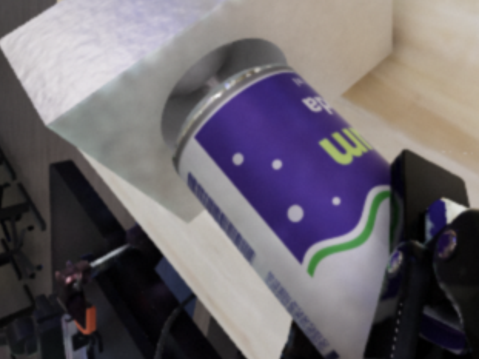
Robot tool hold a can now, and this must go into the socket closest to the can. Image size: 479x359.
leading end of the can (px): (231, 113)
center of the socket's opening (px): (230, 102)
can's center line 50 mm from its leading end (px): (328, 220)
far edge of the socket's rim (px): (257, 131)
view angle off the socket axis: 53°
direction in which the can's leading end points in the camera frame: [-0.67, -0.67, 0.30]
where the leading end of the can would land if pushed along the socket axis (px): (221, 102)
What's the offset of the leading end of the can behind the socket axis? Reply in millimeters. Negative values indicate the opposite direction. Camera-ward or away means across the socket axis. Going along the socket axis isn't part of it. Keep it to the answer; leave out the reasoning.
-4
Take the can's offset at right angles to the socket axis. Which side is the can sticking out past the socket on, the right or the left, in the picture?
left
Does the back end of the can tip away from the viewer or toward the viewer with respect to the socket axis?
away
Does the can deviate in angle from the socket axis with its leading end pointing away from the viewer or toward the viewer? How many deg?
toward, 11°
